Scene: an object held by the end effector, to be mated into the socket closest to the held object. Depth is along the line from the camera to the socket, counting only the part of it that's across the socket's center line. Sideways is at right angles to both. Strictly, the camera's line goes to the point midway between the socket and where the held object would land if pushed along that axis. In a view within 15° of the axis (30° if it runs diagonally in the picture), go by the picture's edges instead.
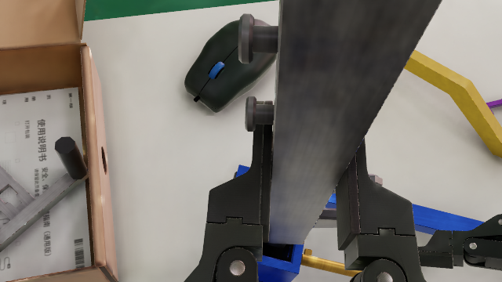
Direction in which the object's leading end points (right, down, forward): [0.02, 0.35, 0.94]
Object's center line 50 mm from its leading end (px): (290, 206)
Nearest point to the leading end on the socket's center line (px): (284, 230)
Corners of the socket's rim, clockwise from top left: (263, 219), (297, 228), (291, 262), (256, 253)
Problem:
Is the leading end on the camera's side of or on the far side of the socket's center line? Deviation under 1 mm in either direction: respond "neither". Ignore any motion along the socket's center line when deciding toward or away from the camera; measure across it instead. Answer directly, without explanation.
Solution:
Far side
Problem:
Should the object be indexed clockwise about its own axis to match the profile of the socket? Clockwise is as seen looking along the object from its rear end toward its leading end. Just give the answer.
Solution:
Yes
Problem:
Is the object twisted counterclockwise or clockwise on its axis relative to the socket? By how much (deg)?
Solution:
Counterclockwise, 9.8 deg
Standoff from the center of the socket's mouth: 21.9 mm
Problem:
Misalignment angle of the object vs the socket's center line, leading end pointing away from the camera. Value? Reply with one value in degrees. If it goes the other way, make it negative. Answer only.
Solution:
+10.8
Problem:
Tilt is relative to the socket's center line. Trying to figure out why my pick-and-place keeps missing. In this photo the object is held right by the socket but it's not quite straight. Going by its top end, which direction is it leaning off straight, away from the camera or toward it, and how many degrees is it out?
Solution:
Toward the camera, 10.8°
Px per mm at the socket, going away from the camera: 1.6
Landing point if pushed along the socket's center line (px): (278, 237)
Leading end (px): (285, 225)
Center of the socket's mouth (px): (277, 241)
